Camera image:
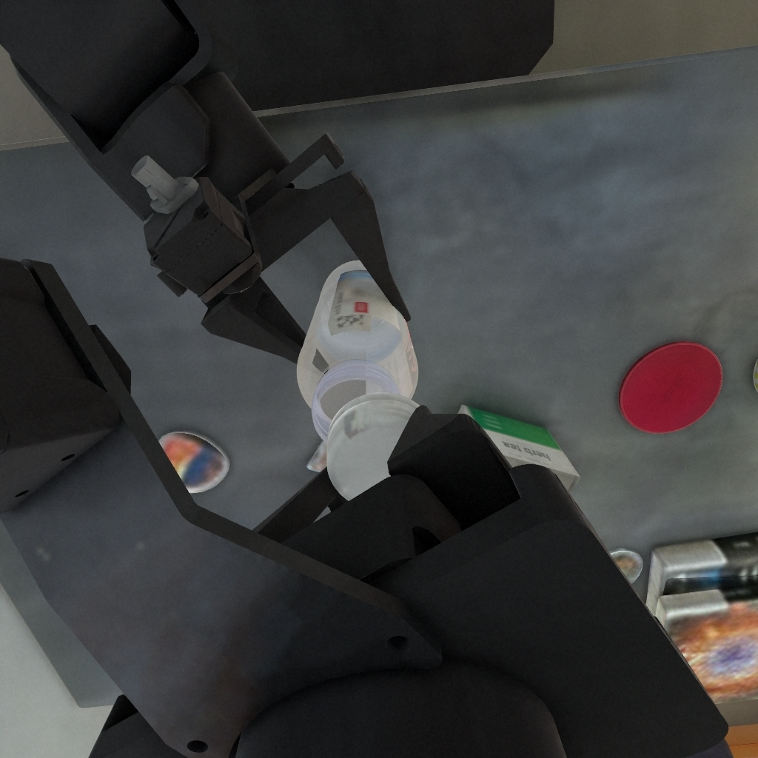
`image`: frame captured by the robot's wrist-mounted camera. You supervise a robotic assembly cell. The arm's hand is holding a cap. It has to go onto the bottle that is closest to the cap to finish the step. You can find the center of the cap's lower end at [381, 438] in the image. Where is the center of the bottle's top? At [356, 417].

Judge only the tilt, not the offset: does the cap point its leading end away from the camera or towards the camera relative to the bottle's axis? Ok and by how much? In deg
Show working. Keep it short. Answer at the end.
If it were straight, the cap would be seen about 32° from end-on
It's seen about 32° from end-on
Its tail end leans 32 - 32 = 0°
Answer: 0°
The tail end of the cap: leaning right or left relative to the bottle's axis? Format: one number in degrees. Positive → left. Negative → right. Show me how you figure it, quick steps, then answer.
Leading end at [381, 438]
20 mm back along its center line: [382, 468]
If it were straight, that would be at [383, 468]
The difference has a component of 0.3 px left
At about 2.83 px/mm, that's 0.3 / 2.83 = 0.1 mm
Its tail end leans asin(0.1 / 20) = 0° that way
Answer: 0
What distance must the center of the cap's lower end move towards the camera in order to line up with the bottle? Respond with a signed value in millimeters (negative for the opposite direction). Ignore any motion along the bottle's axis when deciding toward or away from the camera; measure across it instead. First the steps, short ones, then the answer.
Leading end at [381, 438], bottle at [356, 417]
Gap along the axis ≈ 4.0 mm
Pushed straight on, it lands at [381, 433]
Its miss has a component of 16.5 px away from the camera
Scale that way ≈ 2.19 px/mm
Offset = 16.5 / 2.19 = 7.5 mm
Answer: 7.5
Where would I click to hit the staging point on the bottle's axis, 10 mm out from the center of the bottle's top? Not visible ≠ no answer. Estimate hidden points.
[356, 430]
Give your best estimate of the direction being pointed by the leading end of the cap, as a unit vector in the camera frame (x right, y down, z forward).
[-0.02, -0.41, 0.91]
